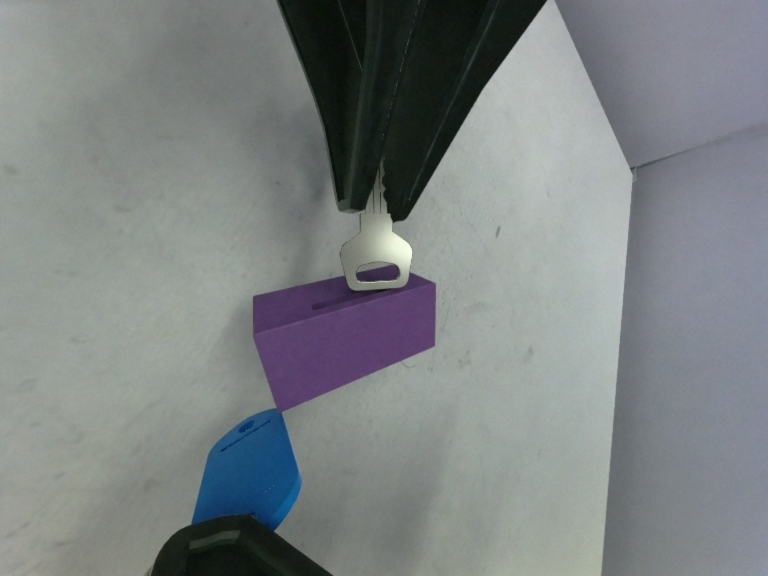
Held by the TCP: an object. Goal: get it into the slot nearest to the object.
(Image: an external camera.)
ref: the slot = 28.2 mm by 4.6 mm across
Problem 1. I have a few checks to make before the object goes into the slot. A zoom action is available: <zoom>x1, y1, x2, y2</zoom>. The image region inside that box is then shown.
<zoom>310, 90, 550, 330</zoom>
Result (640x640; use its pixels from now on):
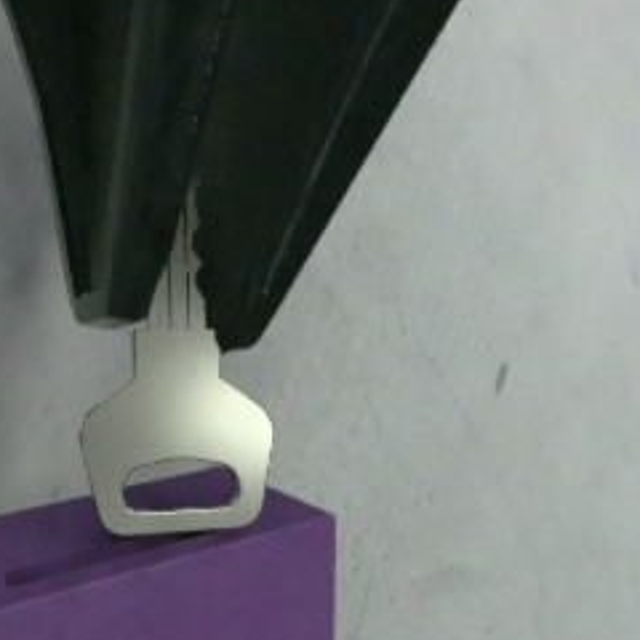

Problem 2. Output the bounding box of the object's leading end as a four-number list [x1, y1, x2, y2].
[103, 525, 258, 538]

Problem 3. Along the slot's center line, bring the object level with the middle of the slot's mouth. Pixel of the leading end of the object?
(183, 540)

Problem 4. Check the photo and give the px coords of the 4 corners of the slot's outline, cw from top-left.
(0, 573), (201, 520), (217, 530), (8, 587)

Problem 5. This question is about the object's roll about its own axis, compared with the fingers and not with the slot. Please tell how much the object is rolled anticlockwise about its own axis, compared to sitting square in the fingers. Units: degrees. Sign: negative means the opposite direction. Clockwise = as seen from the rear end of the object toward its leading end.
-15

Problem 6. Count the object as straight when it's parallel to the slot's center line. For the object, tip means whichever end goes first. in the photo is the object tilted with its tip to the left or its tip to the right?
left

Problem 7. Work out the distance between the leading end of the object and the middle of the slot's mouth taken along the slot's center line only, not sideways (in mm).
1.3

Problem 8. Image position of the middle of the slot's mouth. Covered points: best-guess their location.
(114, 551)

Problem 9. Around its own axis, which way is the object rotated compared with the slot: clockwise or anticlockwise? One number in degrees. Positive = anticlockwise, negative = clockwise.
-12

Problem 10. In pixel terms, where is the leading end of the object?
(182, 531)

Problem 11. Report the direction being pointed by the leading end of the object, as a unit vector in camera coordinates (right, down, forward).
[0.03, 0.99, 0.15]

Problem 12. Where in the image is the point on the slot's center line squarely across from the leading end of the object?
(113, 542)

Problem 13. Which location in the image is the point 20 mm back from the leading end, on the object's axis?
(177, 375)

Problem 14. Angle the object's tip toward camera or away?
away

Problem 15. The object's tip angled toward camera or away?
toward

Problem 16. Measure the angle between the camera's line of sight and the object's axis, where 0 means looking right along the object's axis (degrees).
81
